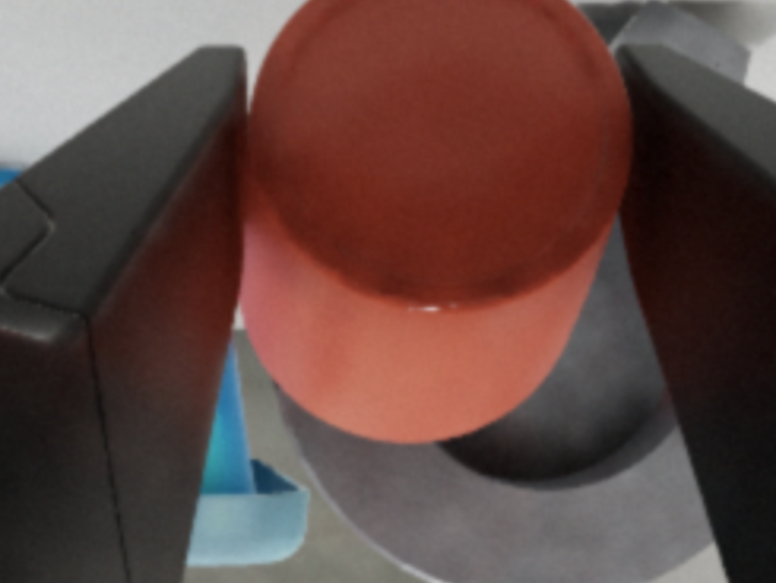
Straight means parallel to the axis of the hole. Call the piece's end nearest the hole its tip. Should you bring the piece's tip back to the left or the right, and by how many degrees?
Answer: The left, 2°
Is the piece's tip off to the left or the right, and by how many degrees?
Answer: The right, 2°
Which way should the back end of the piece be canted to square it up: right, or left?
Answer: It should be canted right.
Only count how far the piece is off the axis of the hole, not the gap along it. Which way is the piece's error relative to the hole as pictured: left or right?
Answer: Left
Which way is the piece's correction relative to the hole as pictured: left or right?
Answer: Right
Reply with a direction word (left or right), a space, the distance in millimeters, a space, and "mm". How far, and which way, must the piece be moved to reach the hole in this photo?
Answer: right 21.9 mm
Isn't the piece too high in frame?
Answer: Yes
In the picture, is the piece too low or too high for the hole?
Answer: It's too high in the picture.
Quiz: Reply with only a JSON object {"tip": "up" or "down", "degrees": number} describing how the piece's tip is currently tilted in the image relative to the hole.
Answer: {"tip": "down", "degrees": 8}
